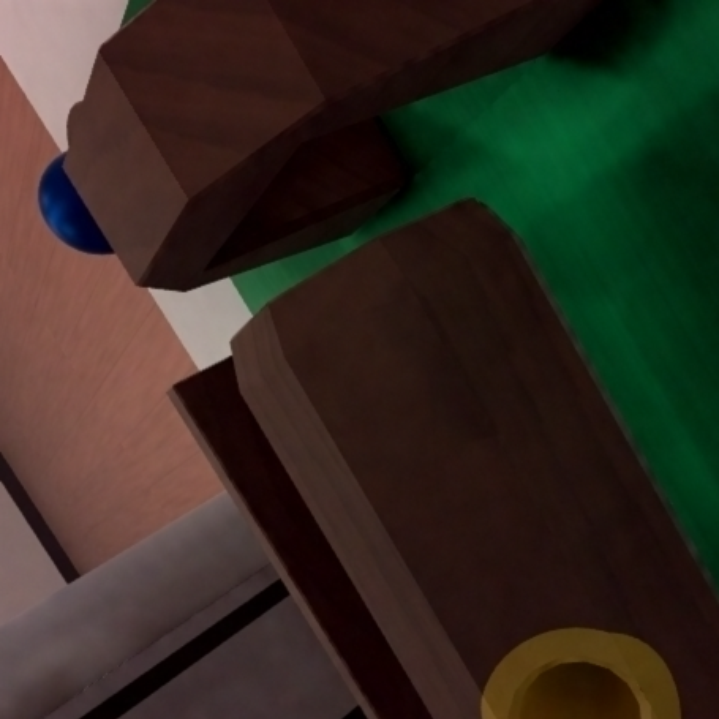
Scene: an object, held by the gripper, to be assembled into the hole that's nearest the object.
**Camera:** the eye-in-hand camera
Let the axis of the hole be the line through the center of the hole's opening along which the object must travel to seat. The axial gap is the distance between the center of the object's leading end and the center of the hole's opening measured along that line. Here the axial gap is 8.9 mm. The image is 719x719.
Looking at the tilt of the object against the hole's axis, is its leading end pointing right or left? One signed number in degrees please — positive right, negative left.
1
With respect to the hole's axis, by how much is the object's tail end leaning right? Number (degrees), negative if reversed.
-1
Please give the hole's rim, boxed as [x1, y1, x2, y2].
[212, 57, 534, 261]
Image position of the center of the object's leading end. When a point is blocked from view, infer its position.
[362, 267]
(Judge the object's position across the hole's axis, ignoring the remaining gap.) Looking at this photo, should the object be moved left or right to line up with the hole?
It should be moved right.
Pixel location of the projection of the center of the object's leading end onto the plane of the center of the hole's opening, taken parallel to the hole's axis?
[304, 170]
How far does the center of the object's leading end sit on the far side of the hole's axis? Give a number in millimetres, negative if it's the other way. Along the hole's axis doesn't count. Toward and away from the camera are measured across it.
-9.3
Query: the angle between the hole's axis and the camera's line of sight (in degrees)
78°
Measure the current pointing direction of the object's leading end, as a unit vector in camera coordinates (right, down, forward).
[-0.49, -0.87, -0.06]
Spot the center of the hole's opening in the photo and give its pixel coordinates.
[367, 162]
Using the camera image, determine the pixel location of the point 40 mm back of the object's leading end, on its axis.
[605, 691]
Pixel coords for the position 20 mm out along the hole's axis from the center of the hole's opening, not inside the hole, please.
[480, 354]
